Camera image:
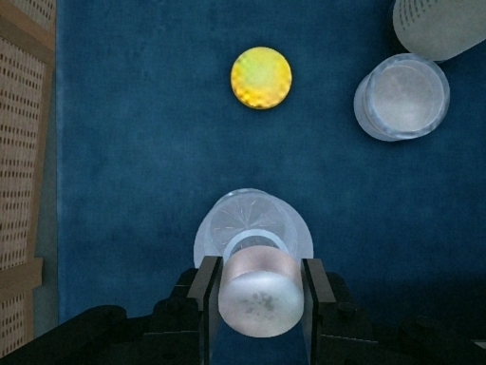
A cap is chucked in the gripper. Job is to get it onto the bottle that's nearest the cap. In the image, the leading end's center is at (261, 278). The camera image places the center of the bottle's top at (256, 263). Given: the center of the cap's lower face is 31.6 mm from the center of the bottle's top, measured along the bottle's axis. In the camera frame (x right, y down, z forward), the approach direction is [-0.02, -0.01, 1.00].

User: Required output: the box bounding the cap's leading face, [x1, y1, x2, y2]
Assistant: [221, 245, 301, 309]
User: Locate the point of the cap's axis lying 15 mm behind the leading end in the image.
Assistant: (260, 306)
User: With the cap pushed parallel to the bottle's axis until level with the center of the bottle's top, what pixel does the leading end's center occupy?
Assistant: (256, 262)
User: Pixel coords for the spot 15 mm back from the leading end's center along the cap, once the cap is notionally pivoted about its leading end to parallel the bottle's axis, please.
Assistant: (264, 289)
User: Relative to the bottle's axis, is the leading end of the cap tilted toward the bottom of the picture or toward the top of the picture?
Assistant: up
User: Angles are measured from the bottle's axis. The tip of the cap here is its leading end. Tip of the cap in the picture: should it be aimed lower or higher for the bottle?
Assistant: lower
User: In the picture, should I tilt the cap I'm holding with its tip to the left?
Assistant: Yes
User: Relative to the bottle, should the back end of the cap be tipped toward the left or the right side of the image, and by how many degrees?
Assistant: Toward the right side, 4 degrees
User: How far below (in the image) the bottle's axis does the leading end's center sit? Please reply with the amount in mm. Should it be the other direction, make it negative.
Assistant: -0.6
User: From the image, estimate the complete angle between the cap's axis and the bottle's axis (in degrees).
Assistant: 25°
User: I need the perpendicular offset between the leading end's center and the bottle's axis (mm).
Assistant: 0.6 mm
